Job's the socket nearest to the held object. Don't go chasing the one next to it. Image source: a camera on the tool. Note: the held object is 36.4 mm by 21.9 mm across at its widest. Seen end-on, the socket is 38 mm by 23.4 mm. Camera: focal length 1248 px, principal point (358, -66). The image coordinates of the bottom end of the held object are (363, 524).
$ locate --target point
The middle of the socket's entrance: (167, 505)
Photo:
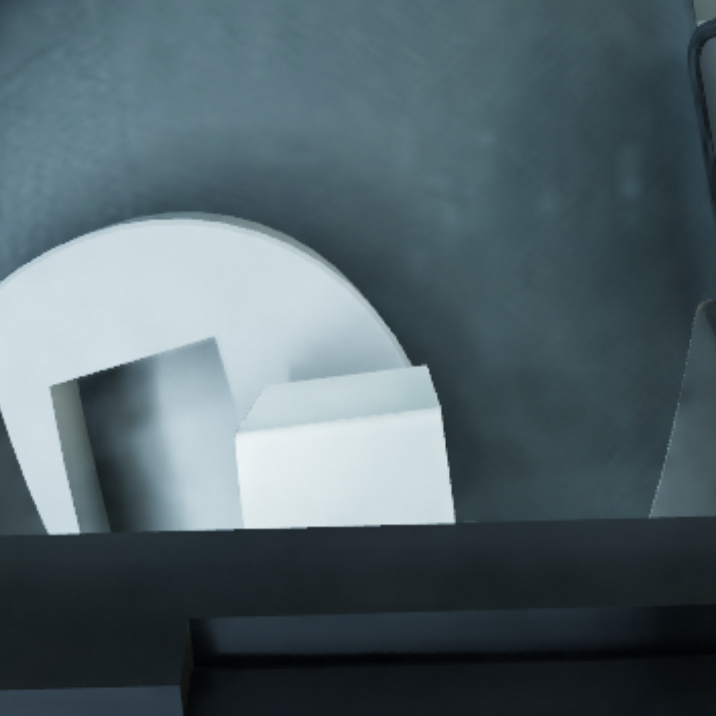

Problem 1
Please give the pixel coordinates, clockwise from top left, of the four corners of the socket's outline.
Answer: (46, 387), (217, 335), (292, 626), (115, 685)
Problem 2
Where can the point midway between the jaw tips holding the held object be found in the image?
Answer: (361, 556)
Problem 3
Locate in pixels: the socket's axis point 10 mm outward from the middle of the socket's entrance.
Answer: (162, 527)
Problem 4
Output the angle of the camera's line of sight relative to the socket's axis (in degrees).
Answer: 14 degrees
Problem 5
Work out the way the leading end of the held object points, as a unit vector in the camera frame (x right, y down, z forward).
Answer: [0.01, 0.21, 0.98]
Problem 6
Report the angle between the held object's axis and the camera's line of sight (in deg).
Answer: 13 degrees
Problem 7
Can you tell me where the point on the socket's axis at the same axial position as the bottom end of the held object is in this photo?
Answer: (163, 521)
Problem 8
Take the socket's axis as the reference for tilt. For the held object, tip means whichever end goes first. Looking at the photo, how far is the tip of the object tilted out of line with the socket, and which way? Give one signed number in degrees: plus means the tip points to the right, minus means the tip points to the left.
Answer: 5°
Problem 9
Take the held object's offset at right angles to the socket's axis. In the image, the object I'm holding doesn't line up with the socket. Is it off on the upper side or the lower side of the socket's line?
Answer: lower
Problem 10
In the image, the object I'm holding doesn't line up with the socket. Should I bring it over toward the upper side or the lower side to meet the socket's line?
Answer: upper
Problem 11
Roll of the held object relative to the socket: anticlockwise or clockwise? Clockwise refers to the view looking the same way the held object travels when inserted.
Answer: clockwise
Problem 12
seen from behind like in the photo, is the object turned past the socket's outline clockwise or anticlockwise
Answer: clockwise
